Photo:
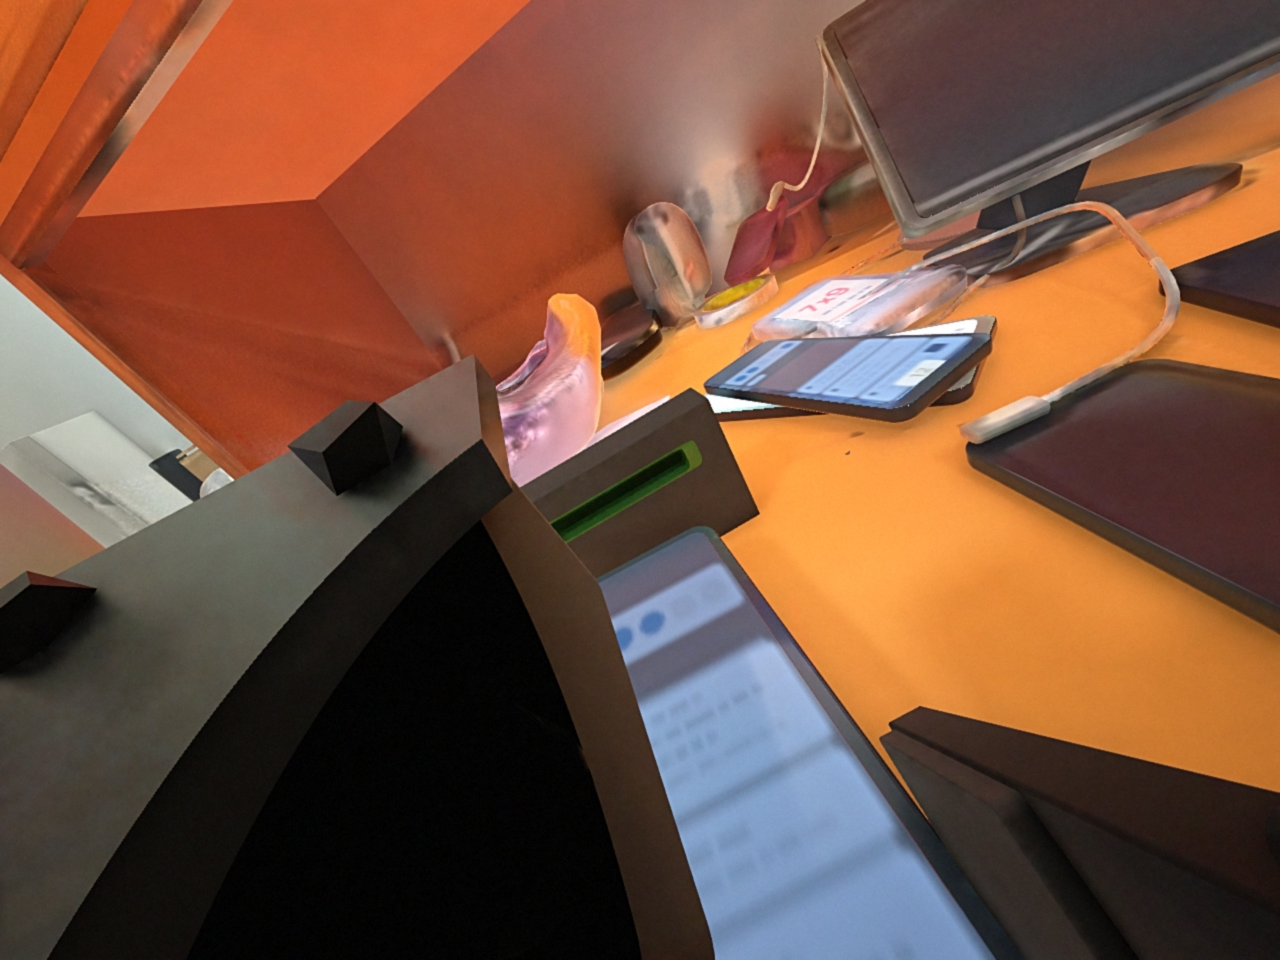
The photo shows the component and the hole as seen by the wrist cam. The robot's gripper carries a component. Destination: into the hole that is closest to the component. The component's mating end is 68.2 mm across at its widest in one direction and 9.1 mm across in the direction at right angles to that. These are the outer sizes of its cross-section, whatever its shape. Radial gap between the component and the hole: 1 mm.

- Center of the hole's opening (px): [616, 498]
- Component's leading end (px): [633, 567]
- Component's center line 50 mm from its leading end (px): [668, 667]
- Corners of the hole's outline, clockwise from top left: [539, 530], [681, 447], [692, 467], [553, 548]
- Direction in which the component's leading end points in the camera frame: [-0.21, -0.40, 0.89]
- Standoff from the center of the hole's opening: 29 mm
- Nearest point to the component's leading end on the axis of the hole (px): [629, 532]
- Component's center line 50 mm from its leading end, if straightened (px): [669, 667]
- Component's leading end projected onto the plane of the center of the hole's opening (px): [620, 530]
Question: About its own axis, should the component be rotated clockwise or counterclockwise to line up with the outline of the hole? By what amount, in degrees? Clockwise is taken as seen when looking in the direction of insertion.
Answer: Counterclockwise, 2°
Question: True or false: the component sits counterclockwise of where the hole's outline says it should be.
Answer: False.
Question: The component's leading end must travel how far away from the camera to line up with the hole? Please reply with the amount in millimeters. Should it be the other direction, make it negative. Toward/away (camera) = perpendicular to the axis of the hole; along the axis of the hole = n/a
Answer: -16
